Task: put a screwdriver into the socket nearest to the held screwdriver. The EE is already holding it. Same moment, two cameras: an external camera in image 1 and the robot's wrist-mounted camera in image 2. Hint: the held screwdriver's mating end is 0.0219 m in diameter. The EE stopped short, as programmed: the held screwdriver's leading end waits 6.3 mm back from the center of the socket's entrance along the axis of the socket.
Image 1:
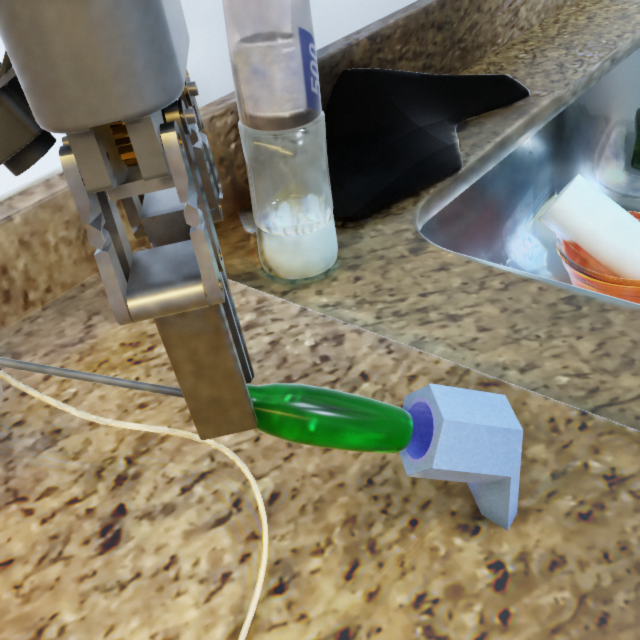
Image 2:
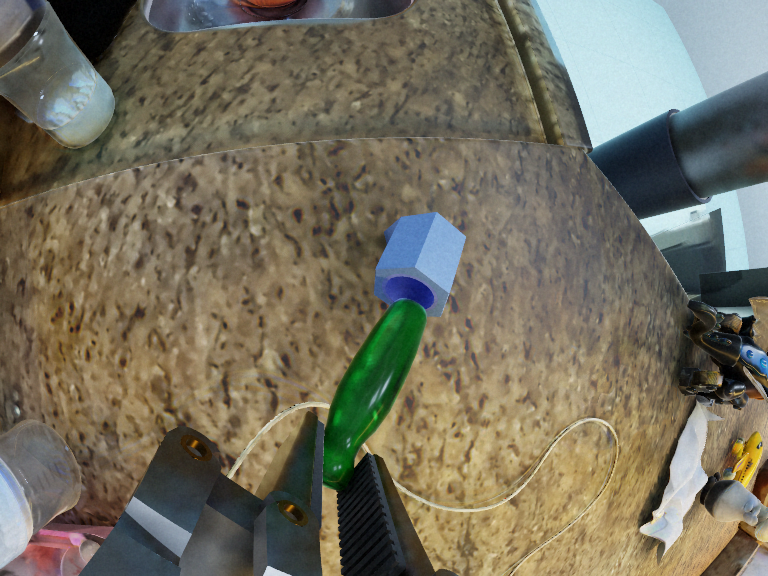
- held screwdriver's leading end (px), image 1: (407, 432)
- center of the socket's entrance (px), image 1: (418, 430)
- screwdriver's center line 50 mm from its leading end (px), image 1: (292, 412)
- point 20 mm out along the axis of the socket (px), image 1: (375, 424)
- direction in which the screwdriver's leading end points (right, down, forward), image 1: [0.93, 0.20, 0.30]
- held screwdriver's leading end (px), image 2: (411, 307)
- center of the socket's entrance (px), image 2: (409, 294)
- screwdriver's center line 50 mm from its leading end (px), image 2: (363, 400)
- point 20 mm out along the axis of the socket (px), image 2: (395, 328)
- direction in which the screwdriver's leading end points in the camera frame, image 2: [0.42, -0.70, 0.57]
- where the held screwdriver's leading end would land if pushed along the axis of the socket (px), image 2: (415, 296)
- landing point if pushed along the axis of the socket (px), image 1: (421, 434)
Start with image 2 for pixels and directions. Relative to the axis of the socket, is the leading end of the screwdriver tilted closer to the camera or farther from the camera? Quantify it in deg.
farther, 1°
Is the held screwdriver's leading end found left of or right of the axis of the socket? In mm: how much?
right, 3.3 mm
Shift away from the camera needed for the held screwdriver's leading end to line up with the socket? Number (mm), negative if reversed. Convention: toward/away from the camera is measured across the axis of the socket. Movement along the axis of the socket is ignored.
-0.4
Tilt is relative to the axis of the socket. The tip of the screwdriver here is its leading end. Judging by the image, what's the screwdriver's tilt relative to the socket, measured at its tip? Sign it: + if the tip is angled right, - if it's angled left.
5°
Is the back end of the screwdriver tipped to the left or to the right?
left
